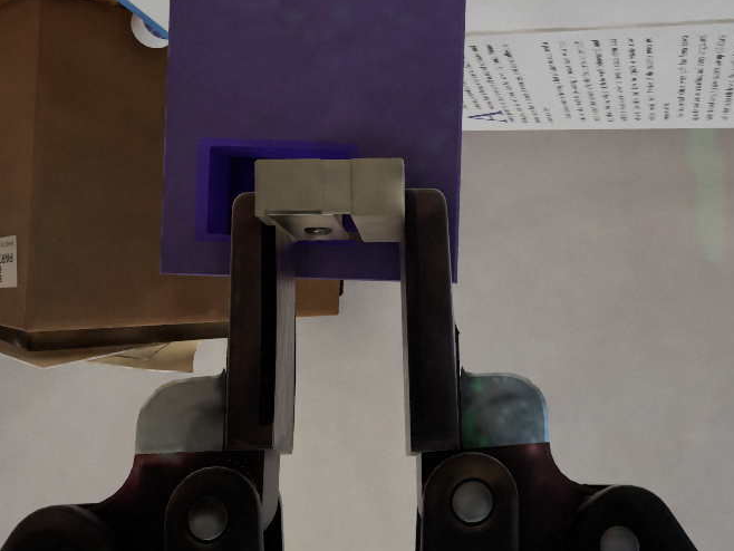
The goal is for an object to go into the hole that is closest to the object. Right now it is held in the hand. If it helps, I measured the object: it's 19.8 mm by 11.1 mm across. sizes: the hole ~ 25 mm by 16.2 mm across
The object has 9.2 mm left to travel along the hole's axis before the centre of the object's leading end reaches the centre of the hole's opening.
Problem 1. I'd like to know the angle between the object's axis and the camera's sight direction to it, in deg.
5

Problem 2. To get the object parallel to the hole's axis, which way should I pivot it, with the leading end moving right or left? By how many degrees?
1° left

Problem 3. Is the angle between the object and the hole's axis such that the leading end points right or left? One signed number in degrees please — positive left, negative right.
-1

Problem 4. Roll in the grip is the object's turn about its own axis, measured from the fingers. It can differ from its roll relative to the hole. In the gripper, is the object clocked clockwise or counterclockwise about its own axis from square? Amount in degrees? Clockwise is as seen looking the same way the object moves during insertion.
1° clockwise

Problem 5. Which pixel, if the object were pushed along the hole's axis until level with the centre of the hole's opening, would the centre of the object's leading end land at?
x=349, y=212

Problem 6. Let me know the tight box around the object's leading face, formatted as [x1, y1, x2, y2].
[288, 177, 405, 243]

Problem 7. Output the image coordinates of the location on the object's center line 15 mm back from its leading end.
x=338, y=205

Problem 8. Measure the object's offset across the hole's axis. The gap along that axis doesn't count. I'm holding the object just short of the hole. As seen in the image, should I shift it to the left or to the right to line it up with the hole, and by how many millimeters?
To the left, 13.2 mm

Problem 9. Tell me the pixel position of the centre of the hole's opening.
x=277, y=192

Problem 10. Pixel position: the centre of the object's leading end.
x=346, y=210

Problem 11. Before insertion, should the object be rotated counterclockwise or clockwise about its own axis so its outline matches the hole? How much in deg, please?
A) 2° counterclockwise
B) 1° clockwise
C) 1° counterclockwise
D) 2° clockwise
D

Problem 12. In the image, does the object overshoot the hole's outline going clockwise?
No.

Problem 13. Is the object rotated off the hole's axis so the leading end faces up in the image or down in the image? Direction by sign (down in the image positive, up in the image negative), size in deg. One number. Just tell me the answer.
0

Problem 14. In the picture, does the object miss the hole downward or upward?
It misses downward in the picture.

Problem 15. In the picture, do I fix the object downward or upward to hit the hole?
Fix it upward in the picture.

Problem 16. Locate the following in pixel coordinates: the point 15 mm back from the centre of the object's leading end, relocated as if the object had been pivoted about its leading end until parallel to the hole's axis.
x=340, y=205

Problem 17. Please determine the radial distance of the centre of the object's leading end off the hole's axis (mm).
13.7
